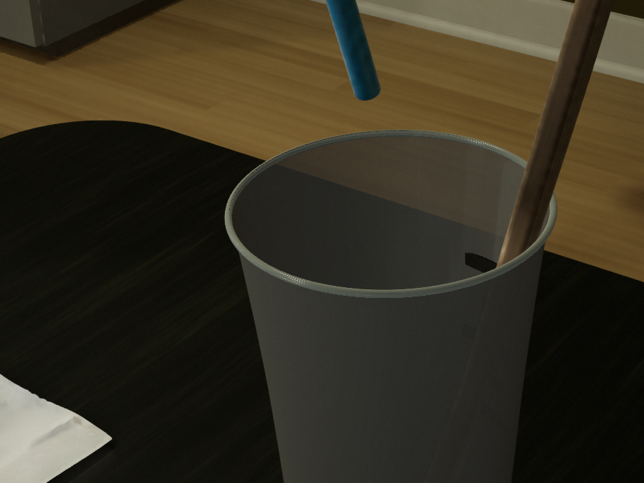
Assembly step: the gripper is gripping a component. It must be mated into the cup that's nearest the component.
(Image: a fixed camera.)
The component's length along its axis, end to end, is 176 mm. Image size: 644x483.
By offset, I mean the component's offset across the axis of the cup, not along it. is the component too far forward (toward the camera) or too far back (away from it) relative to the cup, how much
too far forward, 38 mm
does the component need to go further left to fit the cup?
no
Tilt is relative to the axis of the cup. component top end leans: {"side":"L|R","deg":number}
{"side":"L","deg":11}
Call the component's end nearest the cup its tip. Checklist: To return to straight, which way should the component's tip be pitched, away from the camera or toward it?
The tip should be pitched 15° toward the camera.
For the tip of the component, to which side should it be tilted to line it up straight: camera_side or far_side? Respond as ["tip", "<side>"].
["tip", "camera_side"]
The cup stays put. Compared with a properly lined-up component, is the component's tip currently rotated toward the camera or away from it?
The tip is rotated 15° away from the camera.
